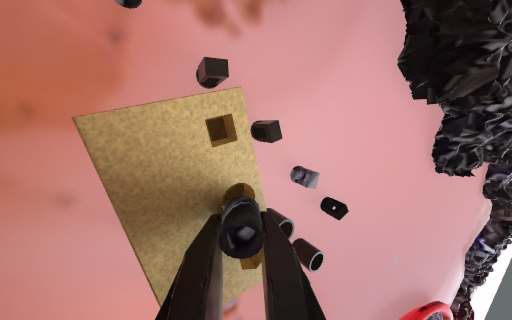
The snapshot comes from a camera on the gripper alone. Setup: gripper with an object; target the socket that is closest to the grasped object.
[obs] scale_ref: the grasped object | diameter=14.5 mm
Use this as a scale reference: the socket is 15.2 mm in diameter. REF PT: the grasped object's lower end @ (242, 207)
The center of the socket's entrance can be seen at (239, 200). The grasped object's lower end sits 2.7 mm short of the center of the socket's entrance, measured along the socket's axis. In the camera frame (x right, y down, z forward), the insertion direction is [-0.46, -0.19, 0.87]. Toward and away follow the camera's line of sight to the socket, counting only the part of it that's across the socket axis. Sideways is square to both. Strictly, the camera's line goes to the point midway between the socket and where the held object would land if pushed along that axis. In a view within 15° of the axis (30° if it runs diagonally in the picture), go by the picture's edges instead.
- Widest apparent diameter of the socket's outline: 37 px
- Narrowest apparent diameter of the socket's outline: 30 px
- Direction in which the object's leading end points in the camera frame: [-0.05, -0.33, 0.94]
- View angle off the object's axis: 33°
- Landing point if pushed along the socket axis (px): (239, 205)
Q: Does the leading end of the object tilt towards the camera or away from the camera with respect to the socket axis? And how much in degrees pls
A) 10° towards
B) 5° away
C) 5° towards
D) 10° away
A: D
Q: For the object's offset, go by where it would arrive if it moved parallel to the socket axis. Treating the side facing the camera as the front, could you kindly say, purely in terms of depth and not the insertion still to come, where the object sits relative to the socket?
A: Behind it
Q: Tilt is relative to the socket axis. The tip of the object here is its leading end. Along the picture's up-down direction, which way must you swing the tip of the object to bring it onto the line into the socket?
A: Downward
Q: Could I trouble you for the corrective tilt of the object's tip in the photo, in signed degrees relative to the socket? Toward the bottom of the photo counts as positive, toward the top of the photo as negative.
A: +23°
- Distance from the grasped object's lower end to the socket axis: 2.3 mm
